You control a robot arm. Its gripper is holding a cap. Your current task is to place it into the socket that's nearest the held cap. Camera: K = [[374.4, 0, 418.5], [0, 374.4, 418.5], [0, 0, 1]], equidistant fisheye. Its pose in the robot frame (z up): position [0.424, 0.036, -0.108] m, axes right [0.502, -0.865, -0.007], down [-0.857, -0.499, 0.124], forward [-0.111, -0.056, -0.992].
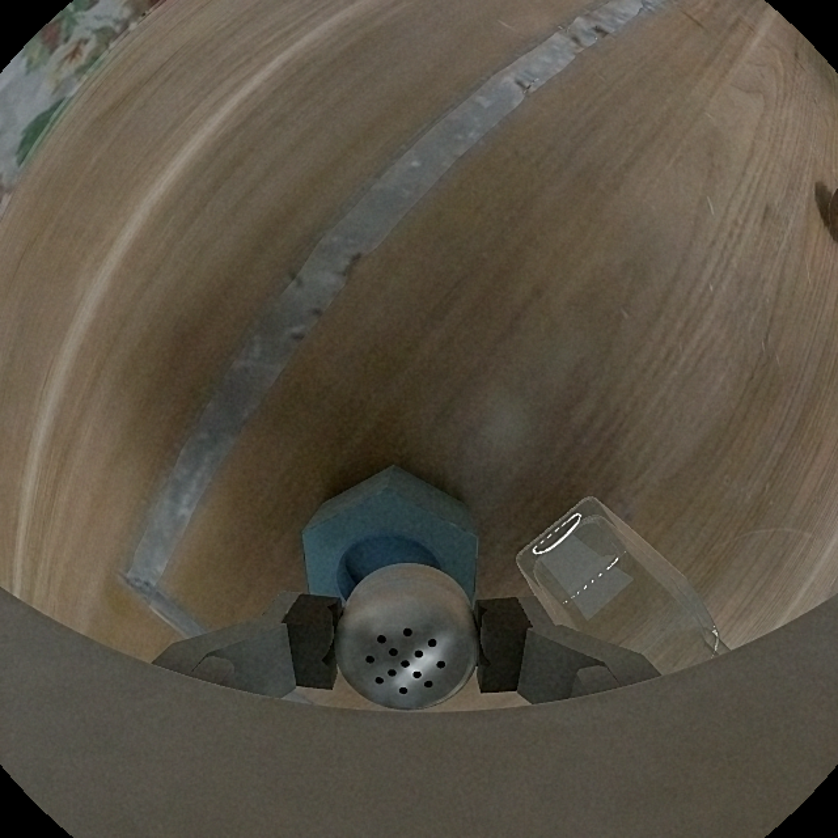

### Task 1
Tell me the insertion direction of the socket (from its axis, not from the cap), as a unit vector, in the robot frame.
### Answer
[0.00, 0.00, -1.00]
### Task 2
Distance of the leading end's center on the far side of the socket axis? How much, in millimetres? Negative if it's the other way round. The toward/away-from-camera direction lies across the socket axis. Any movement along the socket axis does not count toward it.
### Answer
-3.2
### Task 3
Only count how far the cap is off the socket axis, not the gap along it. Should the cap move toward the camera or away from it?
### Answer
away
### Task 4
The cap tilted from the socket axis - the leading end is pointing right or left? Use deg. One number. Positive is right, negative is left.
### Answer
1
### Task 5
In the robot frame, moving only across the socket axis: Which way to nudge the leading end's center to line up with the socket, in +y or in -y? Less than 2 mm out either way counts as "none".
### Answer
+y
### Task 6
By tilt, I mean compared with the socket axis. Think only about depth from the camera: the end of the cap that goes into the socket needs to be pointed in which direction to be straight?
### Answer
Toward the camera
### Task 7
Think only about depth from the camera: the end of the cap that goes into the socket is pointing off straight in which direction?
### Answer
Away from the camera
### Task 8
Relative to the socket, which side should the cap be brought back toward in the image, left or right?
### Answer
Left
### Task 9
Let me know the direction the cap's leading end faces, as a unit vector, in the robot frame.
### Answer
[-0.24, -0.14, -0.96]
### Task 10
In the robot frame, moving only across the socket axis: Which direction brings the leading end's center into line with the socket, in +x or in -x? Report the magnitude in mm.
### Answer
-x, 5.6 mm
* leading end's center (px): (408, 623)
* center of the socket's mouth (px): (389, 581)
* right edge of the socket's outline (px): (442, 586)
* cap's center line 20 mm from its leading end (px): (405, 658)
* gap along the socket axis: 24.7 mm
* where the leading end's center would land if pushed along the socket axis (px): (411, 575)
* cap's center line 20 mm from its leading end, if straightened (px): (405, 678)
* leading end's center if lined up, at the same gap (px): (381, 630)
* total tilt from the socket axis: 16°
